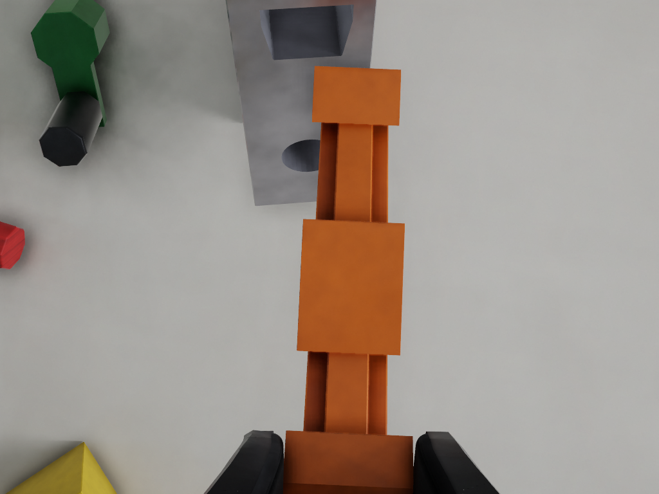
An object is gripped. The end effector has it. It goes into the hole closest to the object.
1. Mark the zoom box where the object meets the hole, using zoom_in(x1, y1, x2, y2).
zoom_in(190, 0, 590, 400)
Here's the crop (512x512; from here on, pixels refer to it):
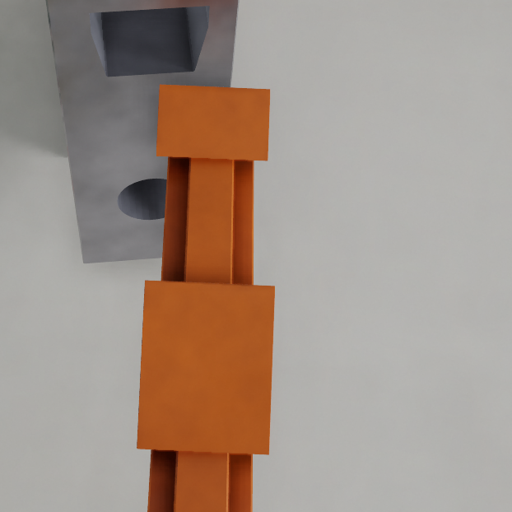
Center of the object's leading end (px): [212, 114]
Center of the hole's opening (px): [150, 43]

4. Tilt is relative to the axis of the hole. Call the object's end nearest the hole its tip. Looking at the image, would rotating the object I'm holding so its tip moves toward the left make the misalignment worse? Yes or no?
No

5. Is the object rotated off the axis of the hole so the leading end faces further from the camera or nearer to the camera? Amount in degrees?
Further, 1 degree

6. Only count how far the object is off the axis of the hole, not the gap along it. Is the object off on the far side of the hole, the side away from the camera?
Yes

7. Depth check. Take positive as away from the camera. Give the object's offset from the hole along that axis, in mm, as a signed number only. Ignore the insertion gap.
+7.4
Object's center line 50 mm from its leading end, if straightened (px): [247, 353]
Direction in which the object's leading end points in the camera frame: [0.04, -0.88, 0.47]
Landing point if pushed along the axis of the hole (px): [205, 63]
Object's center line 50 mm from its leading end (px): [205, 353]
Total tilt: 8 degrees
